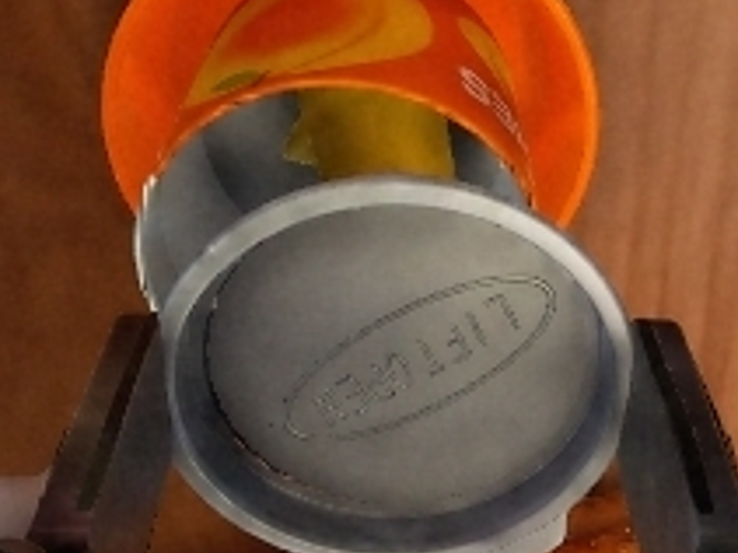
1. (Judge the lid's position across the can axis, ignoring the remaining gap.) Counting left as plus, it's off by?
-9.0 mm
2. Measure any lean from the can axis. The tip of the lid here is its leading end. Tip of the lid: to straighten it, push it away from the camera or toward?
Toward
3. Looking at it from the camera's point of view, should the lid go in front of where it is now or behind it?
front
